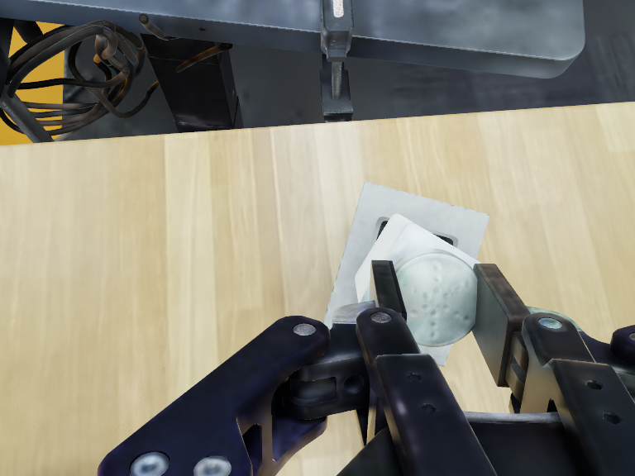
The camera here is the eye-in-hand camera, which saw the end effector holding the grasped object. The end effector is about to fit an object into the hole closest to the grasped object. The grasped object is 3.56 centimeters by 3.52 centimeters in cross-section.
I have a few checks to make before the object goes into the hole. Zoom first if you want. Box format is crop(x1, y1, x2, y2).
crop(310, 170, 510, 370)
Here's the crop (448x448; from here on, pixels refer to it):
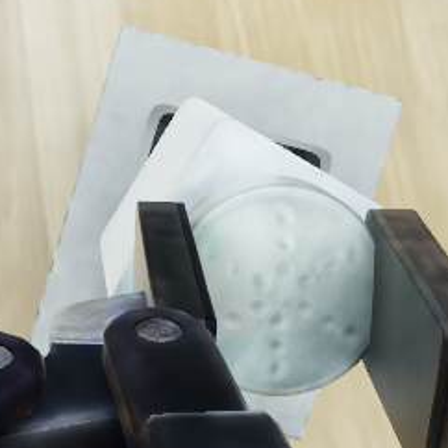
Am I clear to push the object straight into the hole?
No. Tilt the object's rear end 8 degrees left and 8 degrees toward the top of the picture, pivoting on its leading end. Twist it 15 degrees counterclockwise, as seen from its rear end. Then slide it straight in.
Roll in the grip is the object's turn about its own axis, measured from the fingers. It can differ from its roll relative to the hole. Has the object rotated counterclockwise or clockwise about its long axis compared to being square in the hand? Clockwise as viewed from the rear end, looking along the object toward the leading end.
Clockwise
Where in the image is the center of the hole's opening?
(217, 213)
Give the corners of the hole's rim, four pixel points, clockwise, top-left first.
(153, 100), (335, 151), (282, 330), (102, 274)
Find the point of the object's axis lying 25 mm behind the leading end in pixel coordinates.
(237, 238)
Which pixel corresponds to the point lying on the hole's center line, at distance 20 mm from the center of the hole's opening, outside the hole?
(215, 215)
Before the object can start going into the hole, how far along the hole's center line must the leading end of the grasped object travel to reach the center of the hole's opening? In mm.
Unclear when looking along the axis: roughly 1 to 26 mm. A side view would help.
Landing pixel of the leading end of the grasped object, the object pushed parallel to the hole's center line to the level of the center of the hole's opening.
(219, 213)
